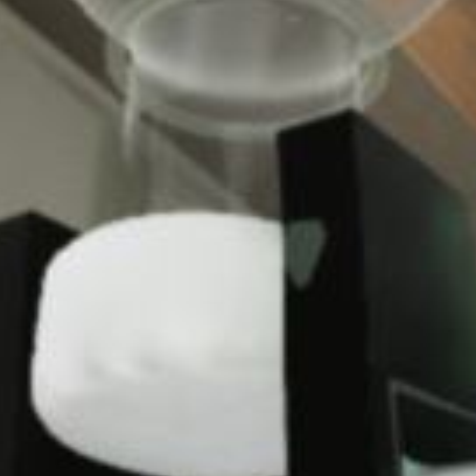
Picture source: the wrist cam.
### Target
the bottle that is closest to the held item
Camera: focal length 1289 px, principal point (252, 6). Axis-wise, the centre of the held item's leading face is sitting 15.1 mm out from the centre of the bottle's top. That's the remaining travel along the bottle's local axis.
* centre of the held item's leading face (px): (212, 294)
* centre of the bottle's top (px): (242, 154)
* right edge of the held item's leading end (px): (378, 305)
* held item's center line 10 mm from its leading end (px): (203, 408)
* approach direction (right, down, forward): [0.04, -0.79, 0.61]
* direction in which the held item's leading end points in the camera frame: [0.05, -0.77, 0.63]
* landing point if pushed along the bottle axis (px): (221, 143)
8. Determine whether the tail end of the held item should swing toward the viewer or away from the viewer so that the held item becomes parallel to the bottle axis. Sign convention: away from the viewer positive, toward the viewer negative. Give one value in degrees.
1
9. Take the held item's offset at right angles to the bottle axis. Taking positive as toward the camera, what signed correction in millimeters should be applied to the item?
-1.8 mm
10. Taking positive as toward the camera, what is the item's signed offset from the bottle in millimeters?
+1.8 mm
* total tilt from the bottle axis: 1°
